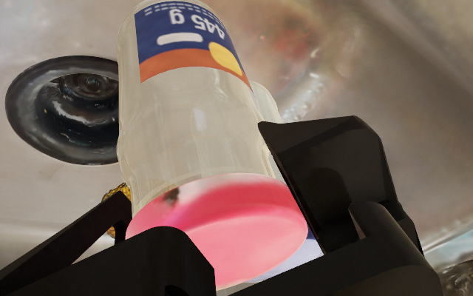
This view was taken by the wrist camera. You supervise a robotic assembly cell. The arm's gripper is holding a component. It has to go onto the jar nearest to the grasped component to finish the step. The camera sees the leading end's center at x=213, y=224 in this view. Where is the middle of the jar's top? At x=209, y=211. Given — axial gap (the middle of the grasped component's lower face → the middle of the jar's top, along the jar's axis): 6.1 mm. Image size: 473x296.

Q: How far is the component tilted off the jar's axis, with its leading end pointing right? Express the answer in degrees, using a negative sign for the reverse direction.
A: -1

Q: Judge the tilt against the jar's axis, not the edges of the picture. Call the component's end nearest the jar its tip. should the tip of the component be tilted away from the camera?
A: no

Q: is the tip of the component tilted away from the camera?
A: yes

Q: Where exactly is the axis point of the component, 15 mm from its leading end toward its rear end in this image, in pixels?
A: x=221, y=257

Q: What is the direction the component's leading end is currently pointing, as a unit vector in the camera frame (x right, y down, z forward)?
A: [-0.25, -0.71, 0.65]

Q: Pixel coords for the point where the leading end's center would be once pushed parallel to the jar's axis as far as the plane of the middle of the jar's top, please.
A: x=210, y=211

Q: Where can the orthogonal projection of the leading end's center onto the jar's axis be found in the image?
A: x=212, y=224

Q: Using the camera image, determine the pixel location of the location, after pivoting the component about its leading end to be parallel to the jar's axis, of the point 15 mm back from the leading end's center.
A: x=220, y=258
